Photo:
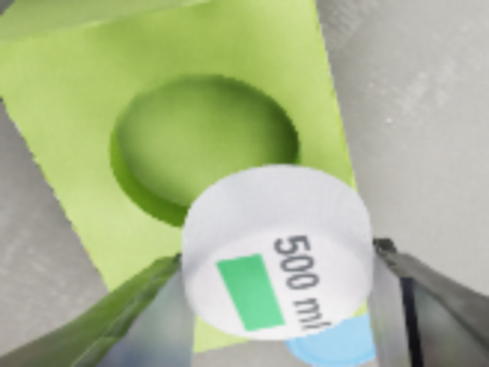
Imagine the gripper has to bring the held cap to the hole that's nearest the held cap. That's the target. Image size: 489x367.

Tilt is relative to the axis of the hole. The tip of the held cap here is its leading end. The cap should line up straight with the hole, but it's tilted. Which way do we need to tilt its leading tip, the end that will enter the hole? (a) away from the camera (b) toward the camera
a
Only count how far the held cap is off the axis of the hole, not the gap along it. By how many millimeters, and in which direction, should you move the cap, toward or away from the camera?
5.0 mm toward the camera
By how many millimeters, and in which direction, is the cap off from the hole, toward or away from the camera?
5.0 mm away from the camera
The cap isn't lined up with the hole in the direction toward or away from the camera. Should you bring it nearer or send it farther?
Nearer
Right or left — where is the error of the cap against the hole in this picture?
Right
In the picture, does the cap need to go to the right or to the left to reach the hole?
It needs to go to the left.
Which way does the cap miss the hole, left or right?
right
